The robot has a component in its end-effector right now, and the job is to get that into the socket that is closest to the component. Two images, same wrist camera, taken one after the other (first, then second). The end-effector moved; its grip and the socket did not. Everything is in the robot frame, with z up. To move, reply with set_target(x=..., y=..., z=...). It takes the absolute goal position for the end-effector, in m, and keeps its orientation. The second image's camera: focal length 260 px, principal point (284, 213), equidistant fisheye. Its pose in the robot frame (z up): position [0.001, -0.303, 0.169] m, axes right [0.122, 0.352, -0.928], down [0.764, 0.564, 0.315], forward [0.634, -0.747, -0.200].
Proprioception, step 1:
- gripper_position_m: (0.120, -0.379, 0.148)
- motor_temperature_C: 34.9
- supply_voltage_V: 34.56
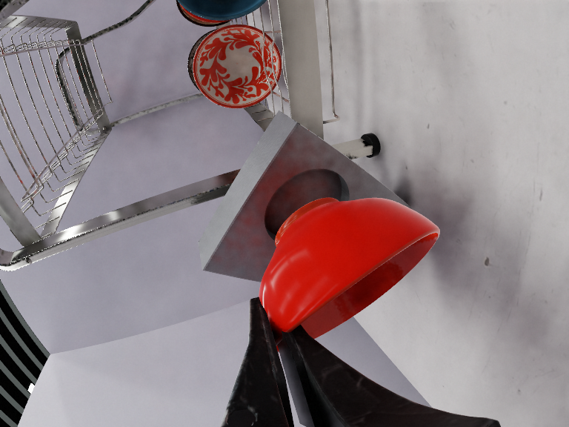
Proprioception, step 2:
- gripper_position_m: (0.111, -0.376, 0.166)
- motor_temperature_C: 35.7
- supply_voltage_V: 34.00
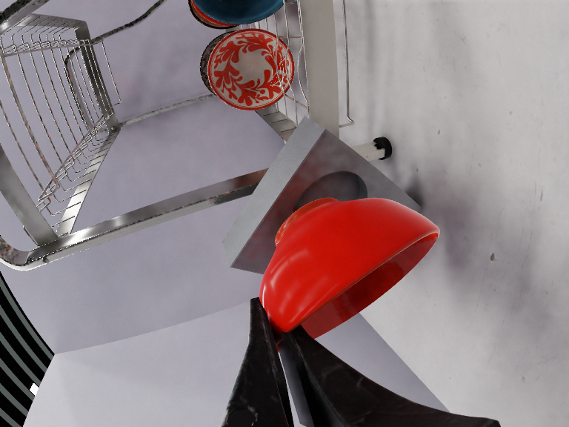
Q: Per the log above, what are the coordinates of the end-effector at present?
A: (0.111, -0.376, 0.166)

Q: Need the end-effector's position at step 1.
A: (0.120, -0.379, 0.148)

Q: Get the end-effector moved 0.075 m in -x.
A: set_target(x=0.036, y=-0.376, z=0.166)
